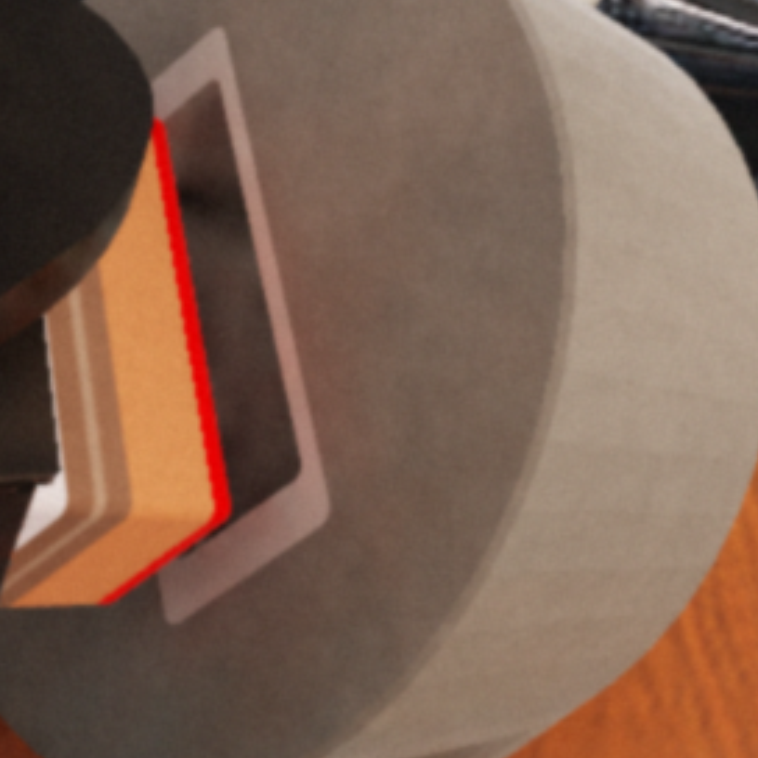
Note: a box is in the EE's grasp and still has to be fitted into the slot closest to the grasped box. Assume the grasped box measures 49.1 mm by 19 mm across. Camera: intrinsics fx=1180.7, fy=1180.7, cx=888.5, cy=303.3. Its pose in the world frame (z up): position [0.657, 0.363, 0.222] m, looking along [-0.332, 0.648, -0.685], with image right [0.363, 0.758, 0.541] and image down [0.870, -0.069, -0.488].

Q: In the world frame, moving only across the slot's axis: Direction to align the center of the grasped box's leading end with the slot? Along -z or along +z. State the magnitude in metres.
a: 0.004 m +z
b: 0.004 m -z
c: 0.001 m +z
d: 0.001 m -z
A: a

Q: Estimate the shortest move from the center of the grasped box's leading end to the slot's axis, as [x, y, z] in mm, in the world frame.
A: [-2.9, 2.4, 4.4]

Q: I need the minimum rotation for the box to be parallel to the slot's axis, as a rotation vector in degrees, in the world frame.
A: [0, 1, 1]

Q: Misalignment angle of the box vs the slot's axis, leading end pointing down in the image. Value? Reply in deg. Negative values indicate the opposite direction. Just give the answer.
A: 1.4

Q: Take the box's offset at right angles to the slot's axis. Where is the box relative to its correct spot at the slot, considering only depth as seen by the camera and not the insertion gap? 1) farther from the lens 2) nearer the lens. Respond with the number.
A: 1

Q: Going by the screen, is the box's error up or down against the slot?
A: The error is down on the screen.

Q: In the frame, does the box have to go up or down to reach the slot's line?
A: It has to go up in the frame.

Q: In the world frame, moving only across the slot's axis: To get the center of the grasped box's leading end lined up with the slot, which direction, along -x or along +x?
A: -x

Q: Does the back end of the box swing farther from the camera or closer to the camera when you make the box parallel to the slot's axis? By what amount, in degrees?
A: closer, 0.9 degrees

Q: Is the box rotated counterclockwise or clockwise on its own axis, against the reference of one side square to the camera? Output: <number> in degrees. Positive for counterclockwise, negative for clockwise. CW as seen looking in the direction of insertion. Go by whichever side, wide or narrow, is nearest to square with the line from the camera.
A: 33.9

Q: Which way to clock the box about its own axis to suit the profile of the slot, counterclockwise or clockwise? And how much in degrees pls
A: clockwise, 0.7 degrees

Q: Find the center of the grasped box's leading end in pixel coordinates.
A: (143, 350)

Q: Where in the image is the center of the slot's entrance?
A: (196, 309)

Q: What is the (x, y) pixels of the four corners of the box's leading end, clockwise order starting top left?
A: (61, 204), (170, 119), (242, 526), (114, 605)

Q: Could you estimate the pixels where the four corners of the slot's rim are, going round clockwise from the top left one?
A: (103, 163), (217, 75), (306, 483), (172, 563)

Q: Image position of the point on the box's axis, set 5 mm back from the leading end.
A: (95, 342)

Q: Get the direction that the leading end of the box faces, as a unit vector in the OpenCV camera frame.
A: [0.41, 0.20, 0.89]

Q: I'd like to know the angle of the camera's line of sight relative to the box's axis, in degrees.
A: 57.6 degrees

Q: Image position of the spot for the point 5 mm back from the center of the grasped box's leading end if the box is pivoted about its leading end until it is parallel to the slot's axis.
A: (96, 343)

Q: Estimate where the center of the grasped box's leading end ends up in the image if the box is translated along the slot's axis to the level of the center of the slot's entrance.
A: (169, 354)
